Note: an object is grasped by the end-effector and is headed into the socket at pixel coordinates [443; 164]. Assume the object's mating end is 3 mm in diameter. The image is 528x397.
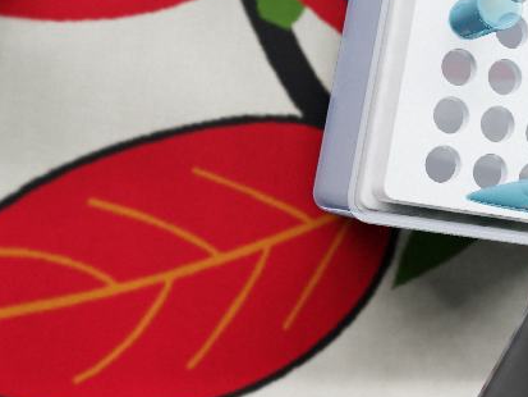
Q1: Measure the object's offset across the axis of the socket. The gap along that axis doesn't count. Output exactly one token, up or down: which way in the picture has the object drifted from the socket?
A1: down

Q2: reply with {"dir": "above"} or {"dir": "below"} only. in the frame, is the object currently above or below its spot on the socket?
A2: {"dir": "below"}

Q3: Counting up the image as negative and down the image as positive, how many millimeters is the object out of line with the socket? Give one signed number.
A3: +6.7 mm

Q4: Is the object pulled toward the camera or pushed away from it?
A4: pushed

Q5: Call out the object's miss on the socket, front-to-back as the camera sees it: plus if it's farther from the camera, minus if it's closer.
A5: +4.3 mm

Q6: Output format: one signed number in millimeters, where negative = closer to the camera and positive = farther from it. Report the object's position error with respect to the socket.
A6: 4.3
